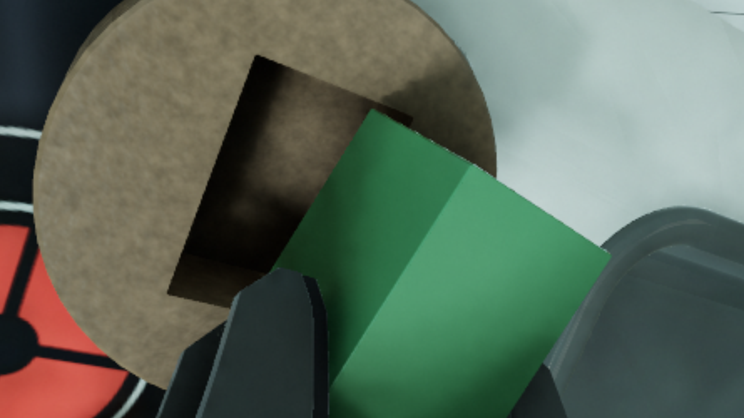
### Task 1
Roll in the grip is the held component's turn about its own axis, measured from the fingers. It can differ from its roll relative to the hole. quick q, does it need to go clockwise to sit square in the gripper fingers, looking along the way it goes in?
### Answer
no

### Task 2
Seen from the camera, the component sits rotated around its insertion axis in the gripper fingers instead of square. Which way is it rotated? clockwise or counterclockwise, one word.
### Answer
clockwise

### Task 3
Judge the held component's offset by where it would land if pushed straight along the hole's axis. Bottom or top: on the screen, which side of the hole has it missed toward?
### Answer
bottom

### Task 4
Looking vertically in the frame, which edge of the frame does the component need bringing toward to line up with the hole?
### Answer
The top edge

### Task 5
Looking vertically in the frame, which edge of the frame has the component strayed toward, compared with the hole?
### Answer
The bottom edge

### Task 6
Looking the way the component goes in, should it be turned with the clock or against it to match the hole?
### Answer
Against it

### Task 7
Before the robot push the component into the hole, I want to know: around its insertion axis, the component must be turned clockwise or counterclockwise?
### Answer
Counterclockwise

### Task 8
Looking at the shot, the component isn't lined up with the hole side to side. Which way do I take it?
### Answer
Left
